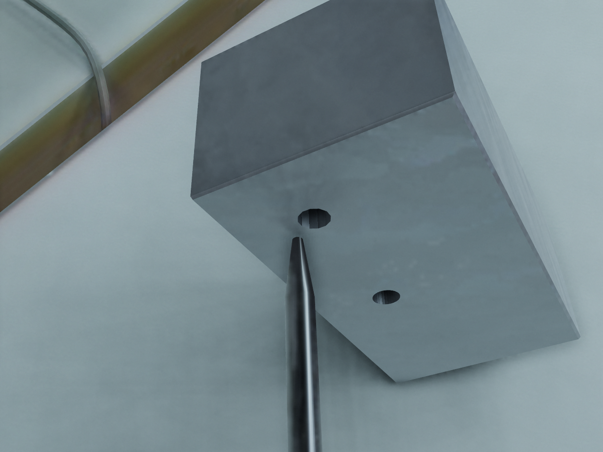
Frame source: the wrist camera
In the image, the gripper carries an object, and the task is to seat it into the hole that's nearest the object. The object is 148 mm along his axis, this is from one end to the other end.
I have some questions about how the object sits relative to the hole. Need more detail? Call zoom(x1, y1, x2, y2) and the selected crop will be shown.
zoom(150, 150, 410, 410)
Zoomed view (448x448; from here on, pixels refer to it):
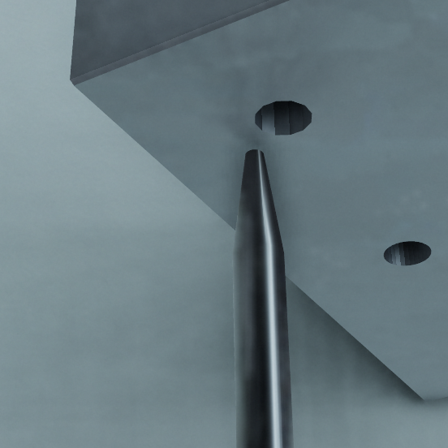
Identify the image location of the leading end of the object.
[254, 154]
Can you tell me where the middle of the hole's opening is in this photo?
[283, 118]
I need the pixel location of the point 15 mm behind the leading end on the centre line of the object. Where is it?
[259, 293]
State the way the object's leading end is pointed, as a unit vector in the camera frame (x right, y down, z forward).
[-0.03, -0.80, 0.59]
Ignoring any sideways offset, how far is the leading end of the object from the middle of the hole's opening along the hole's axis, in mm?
1.4 mm
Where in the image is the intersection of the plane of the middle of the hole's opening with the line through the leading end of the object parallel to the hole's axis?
[254, 143]
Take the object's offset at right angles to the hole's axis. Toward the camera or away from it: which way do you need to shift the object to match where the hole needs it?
Toward
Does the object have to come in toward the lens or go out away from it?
in
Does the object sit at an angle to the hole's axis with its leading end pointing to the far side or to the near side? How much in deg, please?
0°
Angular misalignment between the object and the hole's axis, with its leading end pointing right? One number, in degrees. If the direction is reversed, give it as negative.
0
